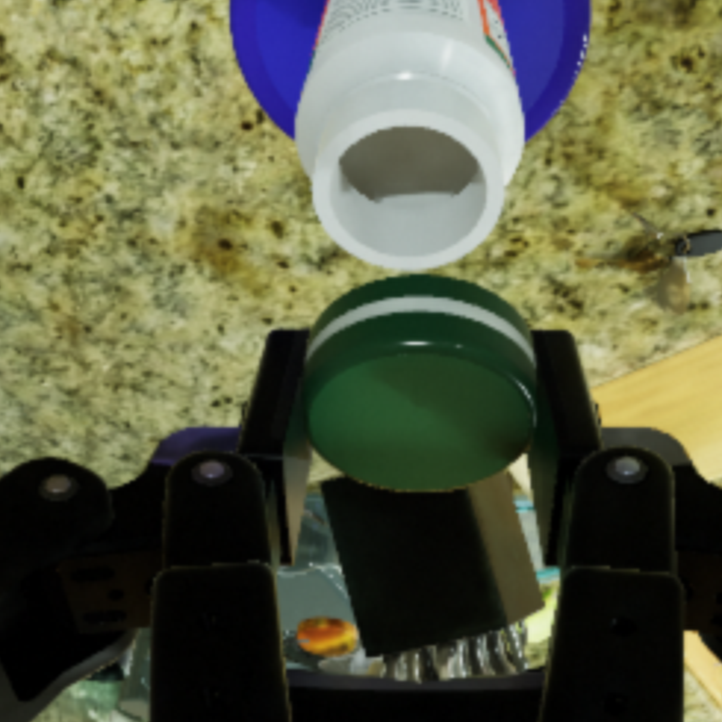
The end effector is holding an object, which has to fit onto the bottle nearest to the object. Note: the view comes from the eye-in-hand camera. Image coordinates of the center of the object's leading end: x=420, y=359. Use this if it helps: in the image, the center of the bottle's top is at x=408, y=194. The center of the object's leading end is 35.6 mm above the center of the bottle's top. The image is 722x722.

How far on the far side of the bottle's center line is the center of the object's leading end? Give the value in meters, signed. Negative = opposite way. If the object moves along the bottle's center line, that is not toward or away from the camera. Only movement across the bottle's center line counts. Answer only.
0.0095

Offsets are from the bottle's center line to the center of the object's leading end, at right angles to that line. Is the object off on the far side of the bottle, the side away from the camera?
Yes

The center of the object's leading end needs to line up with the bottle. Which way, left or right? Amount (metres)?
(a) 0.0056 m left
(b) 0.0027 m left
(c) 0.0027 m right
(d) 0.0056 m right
b

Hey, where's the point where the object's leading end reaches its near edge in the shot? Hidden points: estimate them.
x=422, y=273

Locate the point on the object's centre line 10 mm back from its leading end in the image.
x=419, y=403

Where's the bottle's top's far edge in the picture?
x=407, y=270

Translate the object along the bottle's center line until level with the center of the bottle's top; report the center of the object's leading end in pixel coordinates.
x=421, y=234

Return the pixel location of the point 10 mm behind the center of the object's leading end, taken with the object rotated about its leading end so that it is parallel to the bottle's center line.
x=420, y=402
